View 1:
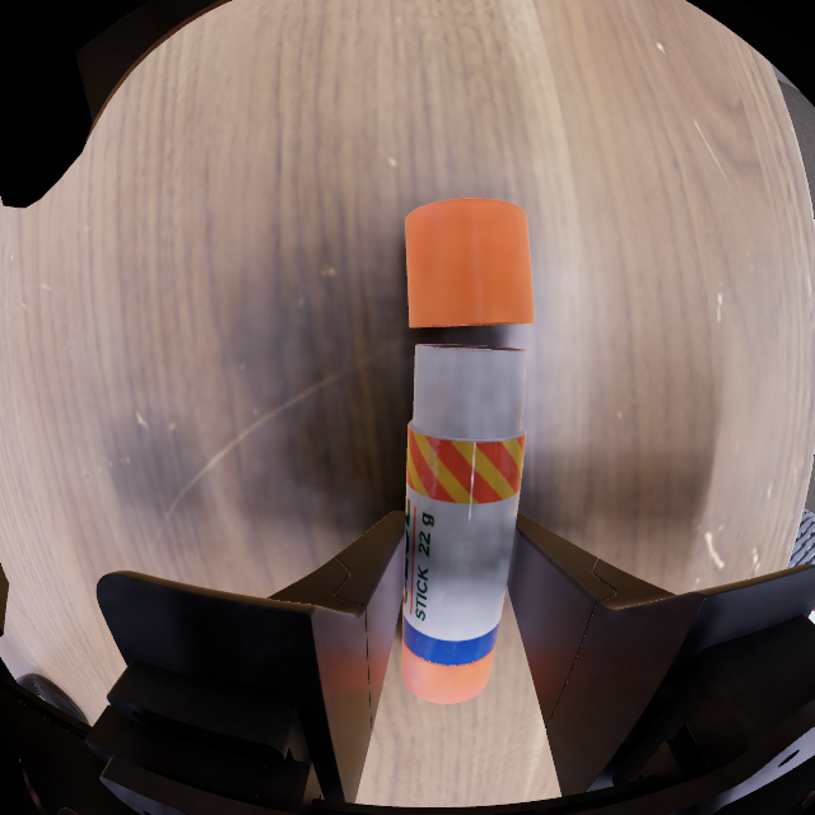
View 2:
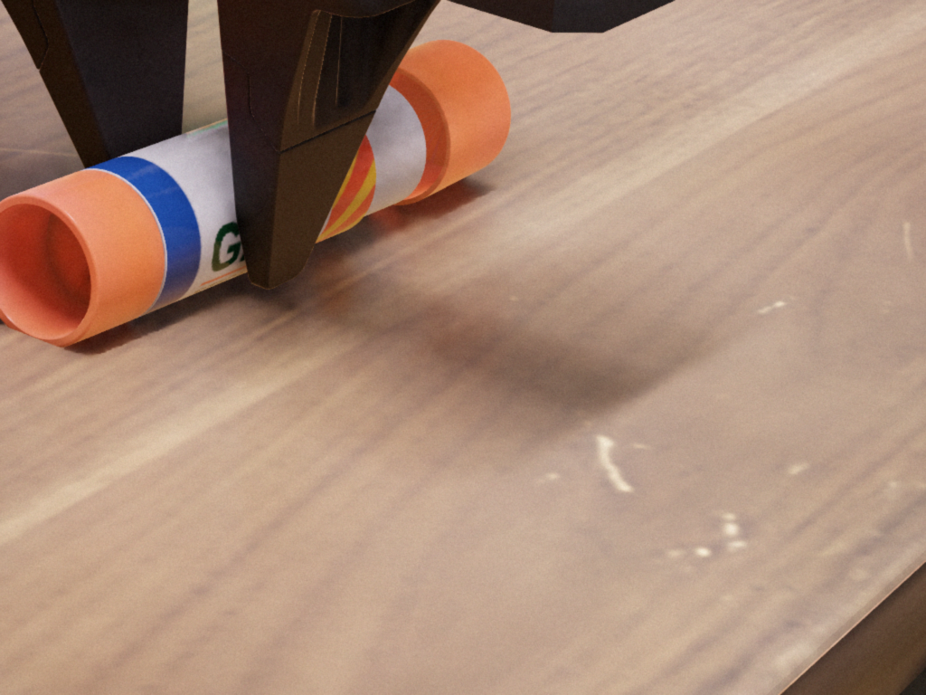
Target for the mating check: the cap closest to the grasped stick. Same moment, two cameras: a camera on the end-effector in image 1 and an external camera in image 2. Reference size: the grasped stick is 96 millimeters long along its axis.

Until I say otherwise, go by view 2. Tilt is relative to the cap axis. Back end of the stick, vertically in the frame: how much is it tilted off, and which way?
2°, up

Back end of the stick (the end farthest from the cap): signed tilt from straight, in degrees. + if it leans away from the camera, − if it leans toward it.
4°
